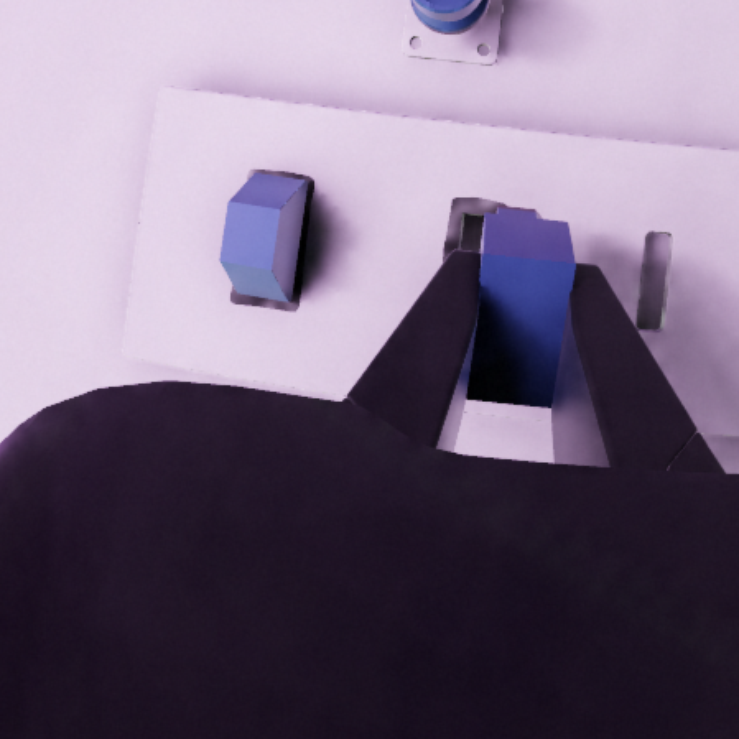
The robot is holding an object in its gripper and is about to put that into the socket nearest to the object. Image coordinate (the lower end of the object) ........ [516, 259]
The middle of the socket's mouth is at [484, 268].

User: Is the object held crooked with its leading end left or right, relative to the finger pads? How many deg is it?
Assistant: 0°
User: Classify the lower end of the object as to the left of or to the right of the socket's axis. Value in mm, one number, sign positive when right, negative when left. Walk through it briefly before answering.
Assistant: Leading end at [516, 259], socket at [484, 268]
Gap along the axis ≈ 18.7 mm
Pushed straight in, it lands at [516, 258]
Its miss has a component of 32.7 px right
Scale that way ≈ 5.93 px/mm
Offset = 32.7 / 5.93 = 5.5 mm
Final answer: 5.5
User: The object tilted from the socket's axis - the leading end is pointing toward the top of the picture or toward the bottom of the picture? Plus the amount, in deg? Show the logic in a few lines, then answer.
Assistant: Leading end at [516, 259]
20 mm back along its center line: [518, 312]
If it were straight, that would be at [515, 260]
The difference has a component of 52.8 px toward the bottom of the picture
At about 7.44 px/mm, that's 52.8 / 7.44 = 7.1 mm
Its tail end leans asin(7.1 / 20) = 21° that way, so its leading end points toward the top of the picture
Final answer: 21° up
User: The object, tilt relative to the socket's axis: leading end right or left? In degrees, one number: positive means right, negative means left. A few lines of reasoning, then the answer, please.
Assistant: Leading end at [516, 259]
20 mm back along its center line: [518, 312]
If it were straight, that would be at [515, 260]
The difference has a component of 2.3 px right
At about 7.54 px/mm, that's 2.3 / 7.54 = 0.3 mm
Its tail end leans asin(0.3 / 20) = 1° that way, so its leading end points left
Final answer: -1
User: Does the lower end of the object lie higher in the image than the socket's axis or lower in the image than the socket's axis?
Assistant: Higher
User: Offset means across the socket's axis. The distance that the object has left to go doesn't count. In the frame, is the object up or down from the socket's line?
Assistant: It's up from the line in the frame.
